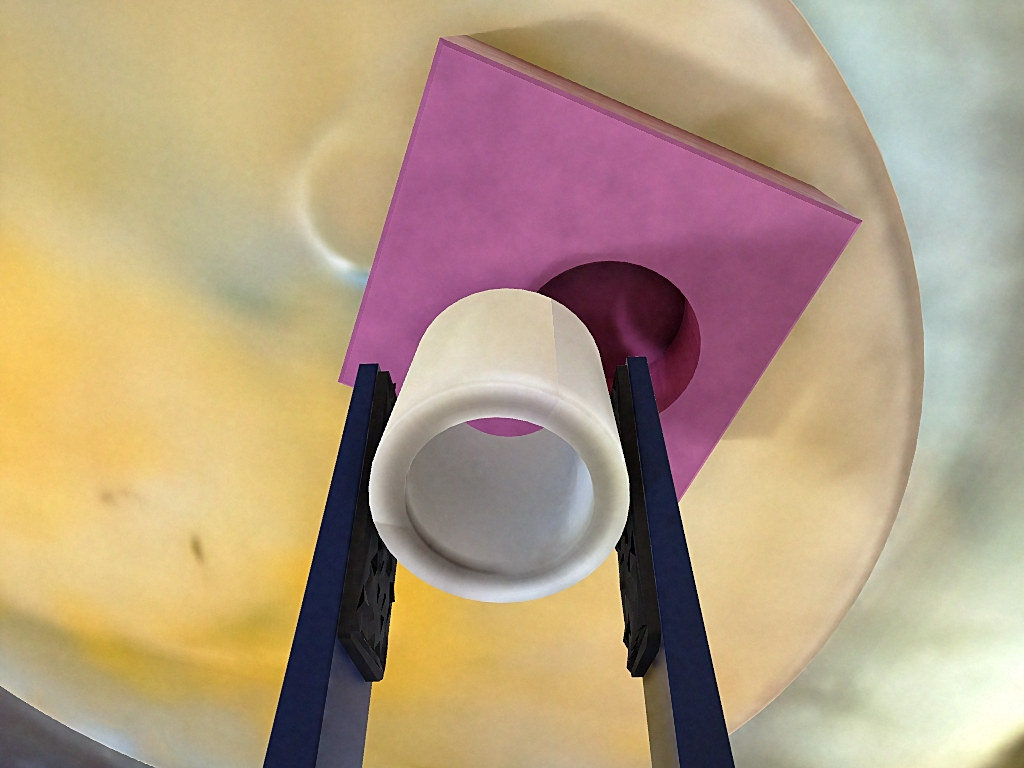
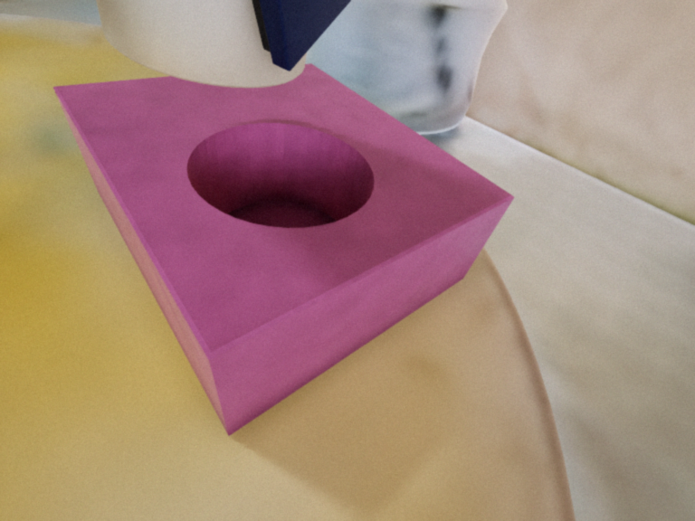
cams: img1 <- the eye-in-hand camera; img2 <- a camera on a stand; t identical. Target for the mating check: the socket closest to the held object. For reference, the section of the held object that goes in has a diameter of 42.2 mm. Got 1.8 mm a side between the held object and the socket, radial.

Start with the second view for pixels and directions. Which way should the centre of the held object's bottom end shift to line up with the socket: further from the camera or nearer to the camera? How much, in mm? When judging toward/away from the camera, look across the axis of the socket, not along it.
Nearer, 16 mm
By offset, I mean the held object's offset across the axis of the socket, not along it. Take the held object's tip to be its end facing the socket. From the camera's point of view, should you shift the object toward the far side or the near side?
The near side
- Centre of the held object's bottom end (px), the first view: x=507, y=377
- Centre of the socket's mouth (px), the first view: x=606, y=350
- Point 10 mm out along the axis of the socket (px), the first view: x=607, y=368
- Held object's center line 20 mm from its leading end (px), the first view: x=504, y=420
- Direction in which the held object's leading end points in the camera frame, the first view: [0.02, -0.43, 0.90]
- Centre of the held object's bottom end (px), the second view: x=213, y=47
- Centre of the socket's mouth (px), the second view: x=285, y=166
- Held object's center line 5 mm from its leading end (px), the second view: x=212, y=22
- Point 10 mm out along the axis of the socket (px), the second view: x=287, y=129
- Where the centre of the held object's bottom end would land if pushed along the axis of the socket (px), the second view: x=221, y=131
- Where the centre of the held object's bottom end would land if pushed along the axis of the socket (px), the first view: x=515, y=340
